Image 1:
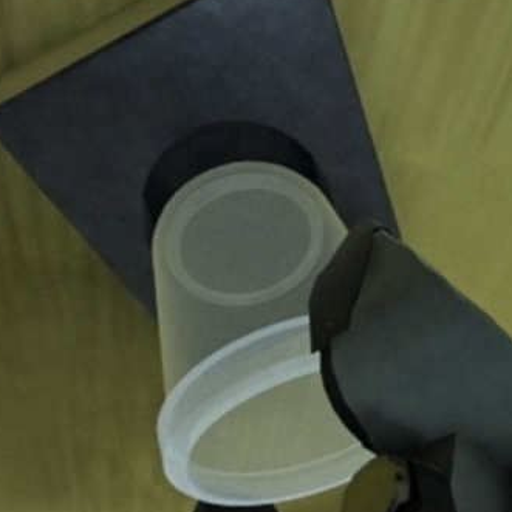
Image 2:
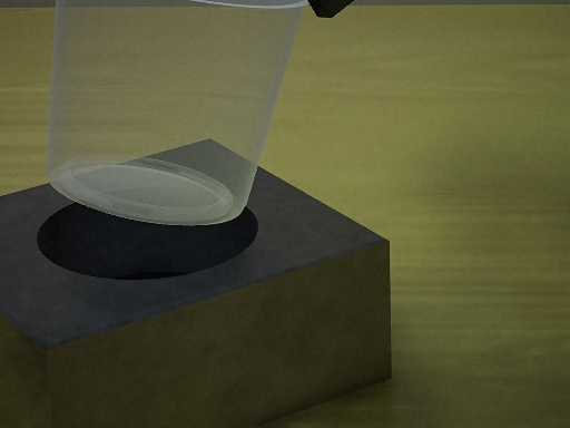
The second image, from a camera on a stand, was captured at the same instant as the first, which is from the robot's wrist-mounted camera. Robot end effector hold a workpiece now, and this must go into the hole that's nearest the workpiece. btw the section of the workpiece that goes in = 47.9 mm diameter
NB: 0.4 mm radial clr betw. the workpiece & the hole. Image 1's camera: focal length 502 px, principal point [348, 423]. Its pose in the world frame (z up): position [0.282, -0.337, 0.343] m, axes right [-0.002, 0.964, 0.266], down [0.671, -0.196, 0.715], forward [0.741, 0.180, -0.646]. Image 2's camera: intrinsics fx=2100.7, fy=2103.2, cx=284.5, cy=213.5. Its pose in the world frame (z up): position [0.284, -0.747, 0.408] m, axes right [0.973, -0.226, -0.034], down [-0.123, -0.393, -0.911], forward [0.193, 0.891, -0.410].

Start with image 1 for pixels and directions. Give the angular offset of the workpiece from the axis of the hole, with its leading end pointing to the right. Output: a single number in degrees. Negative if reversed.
-3
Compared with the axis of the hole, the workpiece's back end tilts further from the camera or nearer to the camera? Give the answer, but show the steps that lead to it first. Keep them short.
If it were straight, the workpiece would be seen about 28° from end-on
It's seen about 42° from end-on
Its back end leans 42 - 28 = 14° further from the camera, so its leading end points nearer to the camera
Answer: further
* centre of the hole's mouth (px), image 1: [243, 226]
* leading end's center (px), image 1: [246, 242]
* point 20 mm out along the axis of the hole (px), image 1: [254, 265]
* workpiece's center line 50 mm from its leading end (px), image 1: [305, 410]
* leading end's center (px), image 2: [144, 195]
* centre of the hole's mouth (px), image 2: [147, 230]
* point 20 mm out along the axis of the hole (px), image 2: [142, 146]
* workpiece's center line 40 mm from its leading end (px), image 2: [176, 17]
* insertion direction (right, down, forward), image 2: [0.03, 0.91, 0.41]
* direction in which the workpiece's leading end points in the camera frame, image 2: [-0.19, 0.94, 0.28]
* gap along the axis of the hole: 8.8 mm
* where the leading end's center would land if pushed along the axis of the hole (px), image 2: [147, 231]
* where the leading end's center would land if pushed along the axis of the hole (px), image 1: [241, 225]
